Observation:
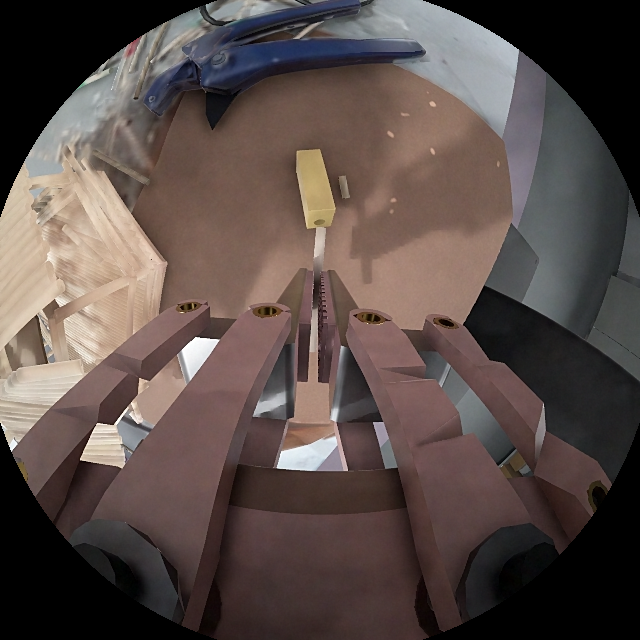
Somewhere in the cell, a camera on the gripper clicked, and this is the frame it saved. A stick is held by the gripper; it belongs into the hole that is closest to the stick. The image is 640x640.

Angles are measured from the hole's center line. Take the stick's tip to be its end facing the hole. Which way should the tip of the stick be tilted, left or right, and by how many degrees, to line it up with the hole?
Left, 15 degrees

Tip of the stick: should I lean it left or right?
Left.

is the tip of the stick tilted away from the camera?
no

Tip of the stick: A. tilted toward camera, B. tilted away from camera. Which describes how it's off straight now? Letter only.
A
